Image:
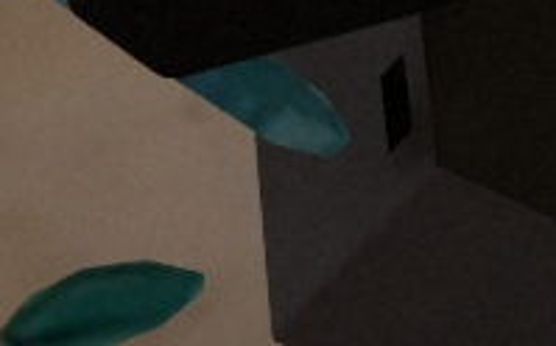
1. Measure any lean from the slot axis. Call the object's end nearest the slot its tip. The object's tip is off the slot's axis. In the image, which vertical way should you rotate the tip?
Up

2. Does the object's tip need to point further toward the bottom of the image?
No

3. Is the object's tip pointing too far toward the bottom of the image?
Yes

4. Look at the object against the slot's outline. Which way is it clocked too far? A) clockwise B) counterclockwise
B

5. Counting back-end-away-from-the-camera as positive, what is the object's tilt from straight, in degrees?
-5 degrees

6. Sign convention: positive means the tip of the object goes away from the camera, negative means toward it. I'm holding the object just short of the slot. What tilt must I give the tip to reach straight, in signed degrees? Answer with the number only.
-5

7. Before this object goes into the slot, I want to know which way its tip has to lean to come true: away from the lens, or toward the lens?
Toward the lens

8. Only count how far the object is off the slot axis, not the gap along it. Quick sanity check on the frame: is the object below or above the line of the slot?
Below

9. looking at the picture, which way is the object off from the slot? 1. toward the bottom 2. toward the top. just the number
1

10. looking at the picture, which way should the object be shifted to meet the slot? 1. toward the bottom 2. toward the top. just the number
2

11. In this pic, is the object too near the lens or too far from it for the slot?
Too near

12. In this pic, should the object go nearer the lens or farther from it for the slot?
Farther

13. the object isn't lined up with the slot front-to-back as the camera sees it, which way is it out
forward, toward the camera
